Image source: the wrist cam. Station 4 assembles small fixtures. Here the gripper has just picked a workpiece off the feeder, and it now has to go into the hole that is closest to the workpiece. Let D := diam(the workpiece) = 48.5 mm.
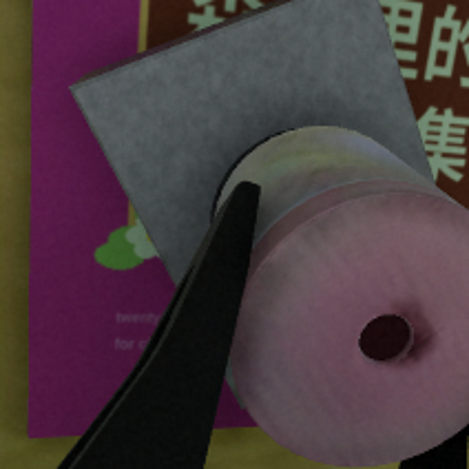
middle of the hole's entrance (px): (306, 221)
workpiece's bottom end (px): (318, 226)
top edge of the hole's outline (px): (304, 127)
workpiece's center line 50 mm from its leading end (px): (376, 324)
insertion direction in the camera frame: [-0.32, -0.29, 0.90]
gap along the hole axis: 13.9 mm
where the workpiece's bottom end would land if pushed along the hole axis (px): (304, 210)

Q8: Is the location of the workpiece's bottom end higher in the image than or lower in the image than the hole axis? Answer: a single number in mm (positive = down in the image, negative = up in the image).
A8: -3.2

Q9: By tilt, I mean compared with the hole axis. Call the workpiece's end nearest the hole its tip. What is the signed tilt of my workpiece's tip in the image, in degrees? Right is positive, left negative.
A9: 4°
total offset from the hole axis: 3.2 mm
